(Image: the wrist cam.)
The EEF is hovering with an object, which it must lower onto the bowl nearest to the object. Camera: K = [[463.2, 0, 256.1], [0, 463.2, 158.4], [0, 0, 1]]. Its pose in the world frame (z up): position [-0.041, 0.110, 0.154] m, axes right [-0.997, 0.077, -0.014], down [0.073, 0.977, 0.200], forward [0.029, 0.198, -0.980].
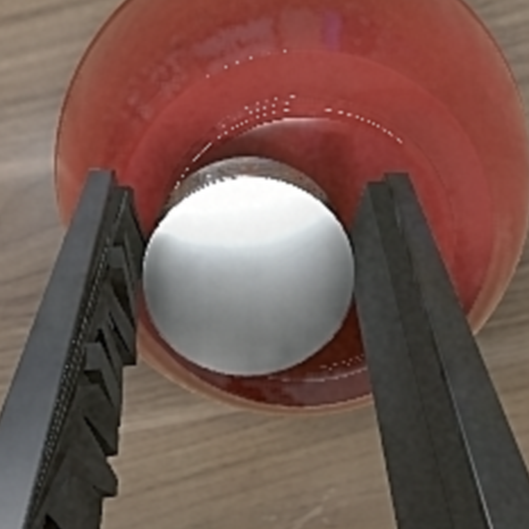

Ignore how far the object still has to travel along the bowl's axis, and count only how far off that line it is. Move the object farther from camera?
Yes
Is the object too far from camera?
No
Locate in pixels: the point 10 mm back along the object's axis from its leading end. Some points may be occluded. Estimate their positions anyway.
(249, 273)
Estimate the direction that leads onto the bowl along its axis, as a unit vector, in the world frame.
[0.00, 0.00, -1.00]
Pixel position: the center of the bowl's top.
(303, 247)
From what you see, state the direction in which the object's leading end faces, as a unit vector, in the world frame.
[0.06, 0.00, -1.00]
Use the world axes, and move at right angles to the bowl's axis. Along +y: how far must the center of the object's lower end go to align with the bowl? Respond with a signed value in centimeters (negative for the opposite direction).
0.5
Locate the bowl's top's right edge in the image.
(438, 237)
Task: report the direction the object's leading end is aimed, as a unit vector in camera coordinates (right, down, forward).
[-0.05, -0.20, 0.98]
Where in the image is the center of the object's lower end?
(247, 251)
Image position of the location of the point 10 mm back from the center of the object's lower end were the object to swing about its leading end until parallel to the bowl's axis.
(245, 273)
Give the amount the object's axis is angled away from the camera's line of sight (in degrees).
22.9 degrees
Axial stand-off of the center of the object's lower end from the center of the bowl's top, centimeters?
1.1 cm
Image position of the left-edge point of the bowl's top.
(170, 256)
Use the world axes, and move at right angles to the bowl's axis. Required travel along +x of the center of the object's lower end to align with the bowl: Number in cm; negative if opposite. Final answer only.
-1.2
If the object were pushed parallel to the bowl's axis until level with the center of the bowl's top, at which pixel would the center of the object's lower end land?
(249, 231)
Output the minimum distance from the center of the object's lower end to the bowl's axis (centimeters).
1.3 cm
